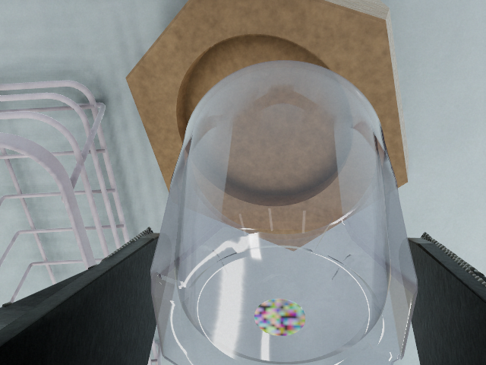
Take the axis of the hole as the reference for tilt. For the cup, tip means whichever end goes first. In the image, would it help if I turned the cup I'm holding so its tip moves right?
Yes
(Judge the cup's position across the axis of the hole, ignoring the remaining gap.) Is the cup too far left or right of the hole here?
right
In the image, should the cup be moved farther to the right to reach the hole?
No
